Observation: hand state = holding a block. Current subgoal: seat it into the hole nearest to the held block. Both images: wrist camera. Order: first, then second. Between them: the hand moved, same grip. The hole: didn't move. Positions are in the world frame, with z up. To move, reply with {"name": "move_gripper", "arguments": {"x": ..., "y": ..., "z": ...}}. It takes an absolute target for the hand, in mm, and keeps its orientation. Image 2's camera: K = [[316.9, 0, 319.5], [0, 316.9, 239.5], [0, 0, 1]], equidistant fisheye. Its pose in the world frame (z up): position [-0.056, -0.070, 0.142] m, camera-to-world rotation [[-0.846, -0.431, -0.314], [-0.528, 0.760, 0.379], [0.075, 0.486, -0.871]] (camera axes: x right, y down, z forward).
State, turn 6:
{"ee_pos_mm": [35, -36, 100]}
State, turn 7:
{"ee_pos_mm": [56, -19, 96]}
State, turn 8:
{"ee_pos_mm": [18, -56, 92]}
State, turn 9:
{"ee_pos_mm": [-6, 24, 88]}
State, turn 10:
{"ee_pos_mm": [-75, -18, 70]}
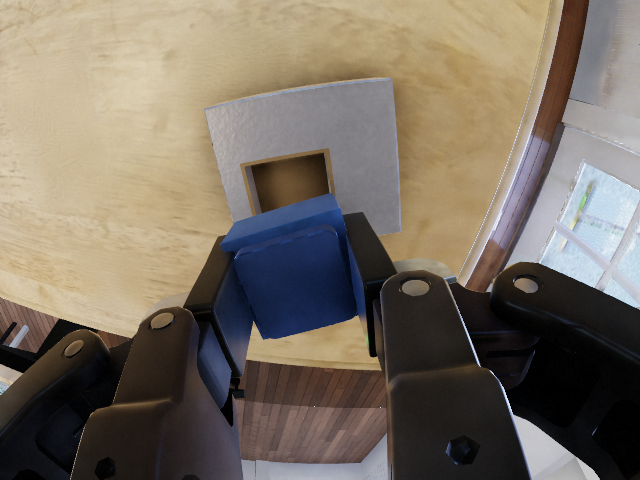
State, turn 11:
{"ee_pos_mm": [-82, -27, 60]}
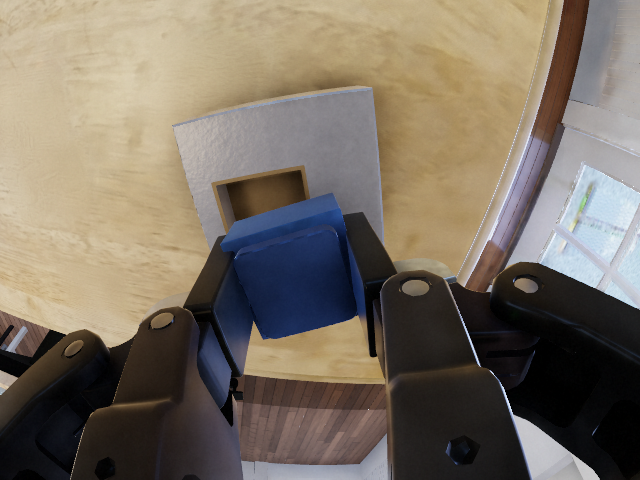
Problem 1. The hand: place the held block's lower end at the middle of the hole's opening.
{"name": "move_gripper", "arguments": {"x": -72, "y": -21, "z": 32}}
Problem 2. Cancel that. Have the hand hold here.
{"name": "move_gripper", "arguments": {"x": -82, "y": -27, "z": 60}}
